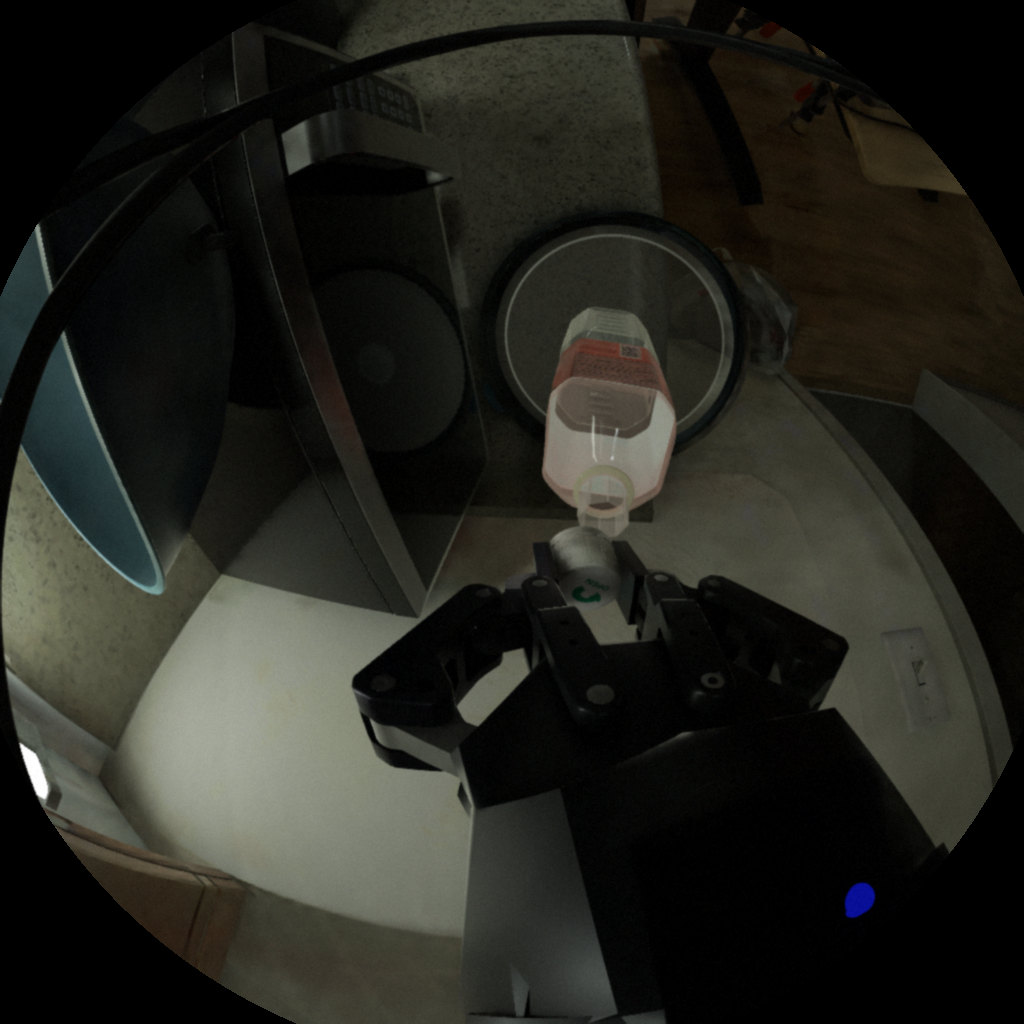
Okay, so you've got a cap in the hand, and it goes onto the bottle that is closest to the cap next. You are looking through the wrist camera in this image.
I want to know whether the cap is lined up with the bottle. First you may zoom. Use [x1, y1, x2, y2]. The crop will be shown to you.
[500, 480, 650, 630]
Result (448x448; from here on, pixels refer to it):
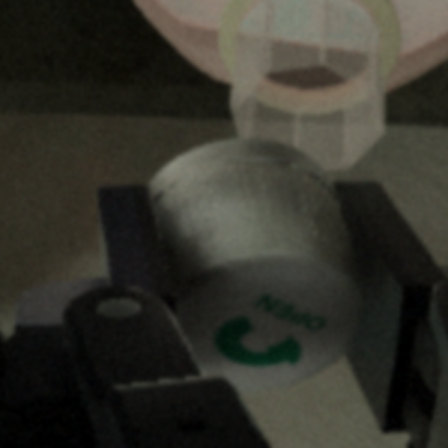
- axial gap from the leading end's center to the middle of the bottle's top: 18.2 mm

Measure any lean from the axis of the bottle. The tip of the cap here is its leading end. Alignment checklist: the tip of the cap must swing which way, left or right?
right
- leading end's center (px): [233, 215]

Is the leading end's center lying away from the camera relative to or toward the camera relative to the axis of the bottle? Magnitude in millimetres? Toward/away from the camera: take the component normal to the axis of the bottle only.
4.4 mm away

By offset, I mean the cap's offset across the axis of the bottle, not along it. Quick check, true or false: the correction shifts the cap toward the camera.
True
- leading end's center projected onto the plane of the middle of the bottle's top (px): [243, 134]
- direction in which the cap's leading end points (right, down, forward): [-0.01, -0.61, 0.79]

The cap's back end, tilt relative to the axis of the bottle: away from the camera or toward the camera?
toward
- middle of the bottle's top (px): [308, 119]
